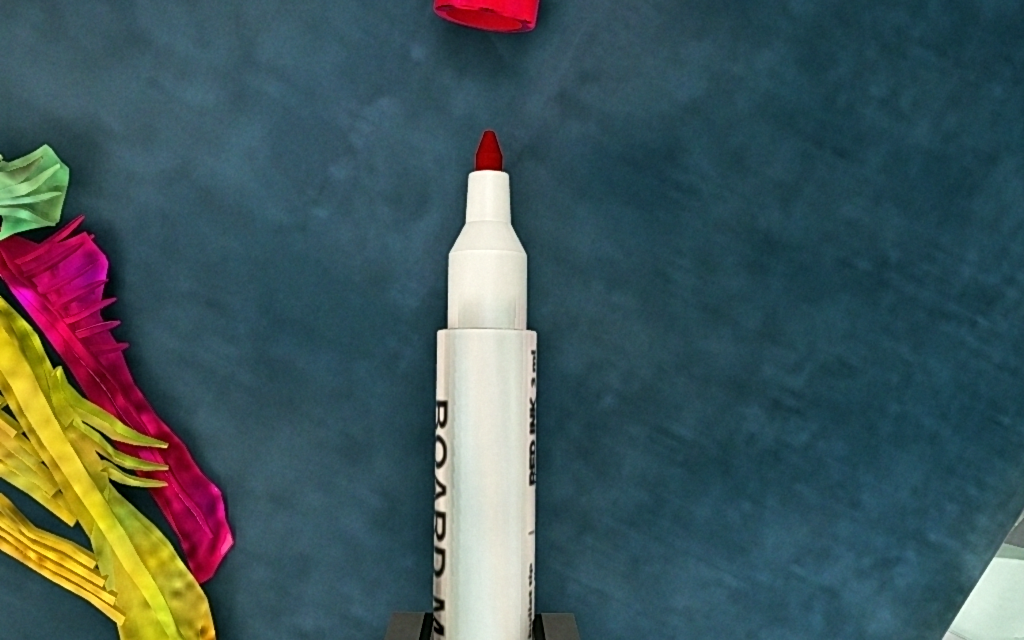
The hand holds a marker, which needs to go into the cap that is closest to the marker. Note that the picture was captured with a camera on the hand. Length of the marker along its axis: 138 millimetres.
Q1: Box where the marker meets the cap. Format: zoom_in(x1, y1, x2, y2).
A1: zoom_in(310, 0, 740, 430)
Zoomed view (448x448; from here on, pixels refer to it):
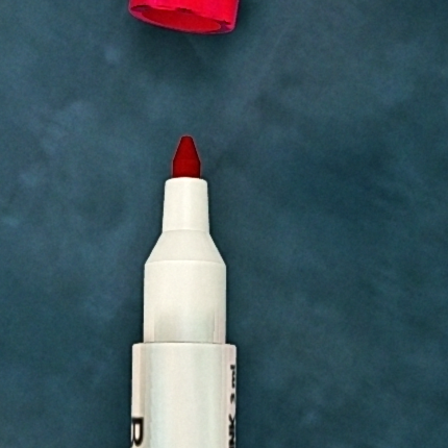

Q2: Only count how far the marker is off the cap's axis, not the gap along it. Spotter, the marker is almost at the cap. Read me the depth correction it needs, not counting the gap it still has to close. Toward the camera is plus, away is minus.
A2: -7.1 mm

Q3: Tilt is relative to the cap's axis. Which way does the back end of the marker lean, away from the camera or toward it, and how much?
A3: Toward the camera, 10.4 degrees.

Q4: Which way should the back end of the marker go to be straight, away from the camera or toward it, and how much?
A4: Away from the camera, 10.4 degrees.

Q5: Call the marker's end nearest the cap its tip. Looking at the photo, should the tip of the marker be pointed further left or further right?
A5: It should be pointed further right.

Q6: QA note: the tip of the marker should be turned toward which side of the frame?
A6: Right

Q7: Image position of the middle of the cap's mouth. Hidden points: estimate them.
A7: (181, 20)

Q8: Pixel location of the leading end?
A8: (186, 136)

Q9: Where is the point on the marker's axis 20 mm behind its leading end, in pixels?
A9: (185, 266)

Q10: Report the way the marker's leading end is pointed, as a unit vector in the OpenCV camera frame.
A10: [0.01, -1.00, 0.07]

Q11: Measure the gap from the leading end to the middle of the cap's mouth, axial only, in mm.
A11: 18.5

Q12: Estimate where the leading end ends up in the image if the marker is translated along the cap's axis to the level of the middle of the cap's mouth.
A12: (205, 14)
